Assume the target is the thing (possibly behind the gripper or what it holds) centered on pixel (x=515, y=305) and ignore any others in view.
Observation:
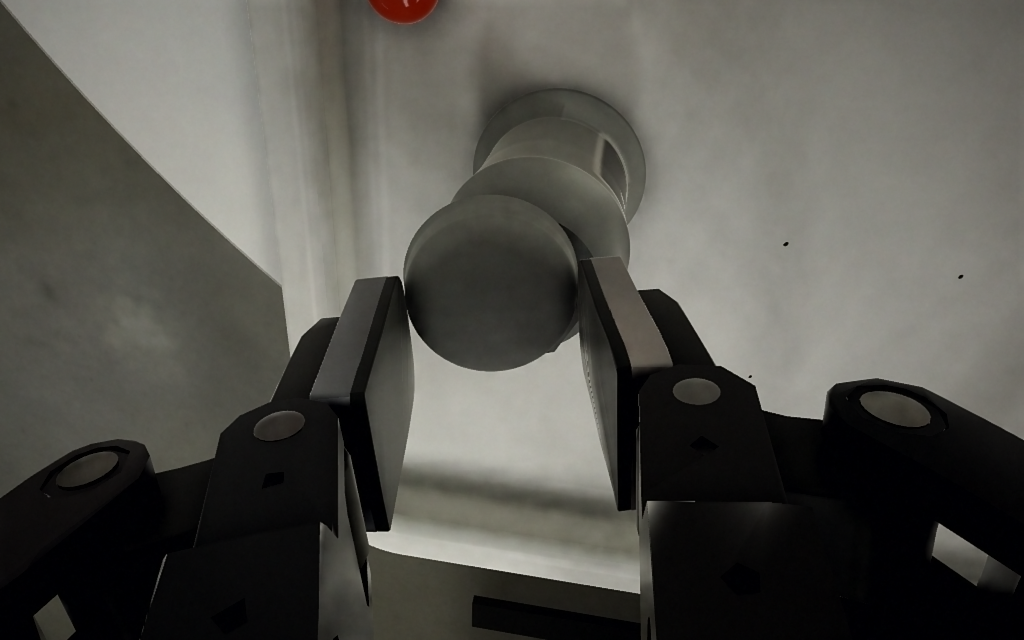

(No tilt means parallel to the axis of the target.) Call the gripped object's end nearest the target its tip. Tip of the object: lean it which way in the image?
Right

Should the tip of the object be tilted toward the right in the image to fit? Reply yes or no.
yes

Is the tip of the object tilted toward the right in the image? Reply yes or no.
no

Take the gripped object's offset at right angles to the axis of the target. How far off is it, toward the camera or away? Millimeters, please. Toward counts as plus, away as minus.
+7 mm

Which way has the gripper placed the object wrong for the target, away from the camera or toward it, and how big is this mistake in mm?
Toward the camera, 7 mm.

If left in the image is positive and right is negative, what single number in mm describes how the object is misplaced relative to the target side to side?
+6 mm

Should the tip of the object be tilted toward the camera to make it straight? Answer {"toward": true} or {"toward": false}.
{"toward": true}

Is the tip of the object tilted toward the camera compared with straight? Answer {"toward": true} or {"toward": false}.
{"toward": false}

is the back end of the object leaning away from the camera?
no
